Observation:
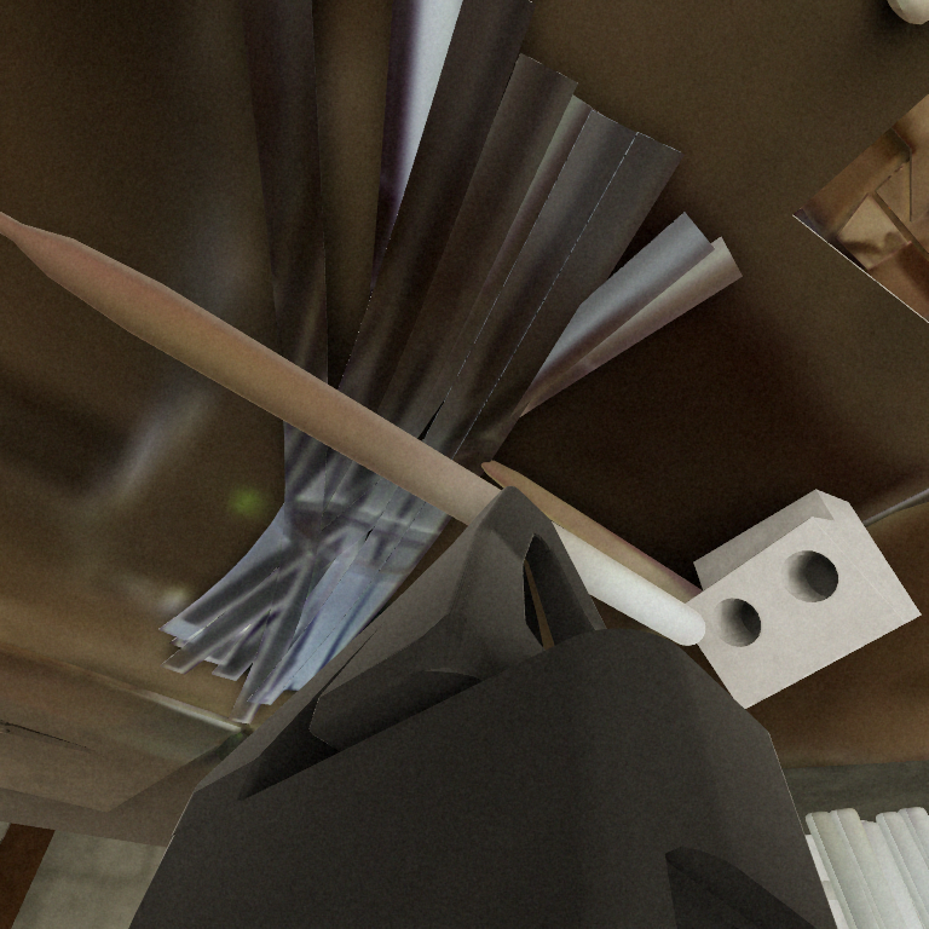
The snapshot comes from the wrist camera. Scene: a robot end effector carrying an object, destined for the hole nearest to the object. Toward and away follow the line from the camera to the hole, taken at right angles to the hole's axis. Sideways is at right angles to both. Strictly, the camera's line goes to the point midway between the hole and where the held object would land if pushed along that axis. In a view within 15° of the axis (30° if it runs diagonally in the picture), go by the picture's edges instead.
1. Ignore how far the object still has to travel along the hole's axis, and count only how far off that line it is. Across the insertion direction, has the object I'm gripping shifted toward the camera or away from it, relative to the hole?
It has shifted away from the camera.

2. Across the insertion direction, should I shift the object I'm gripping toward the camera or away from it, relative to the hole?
I should shift it toward the camera.

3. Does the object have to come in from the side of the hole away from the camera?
Yes

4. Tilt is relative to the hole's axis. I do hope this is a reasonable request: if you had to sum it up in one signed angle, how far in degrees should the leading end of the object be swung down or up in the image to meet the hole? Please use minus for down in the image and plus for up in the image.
+19°

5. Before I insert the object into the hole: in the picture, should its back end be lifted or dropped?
Dropped

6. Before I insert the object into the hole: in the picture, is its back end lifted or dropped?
Lifted

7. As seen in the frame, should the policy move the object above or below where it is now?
Below

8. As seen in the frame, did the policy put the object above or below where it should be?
Above
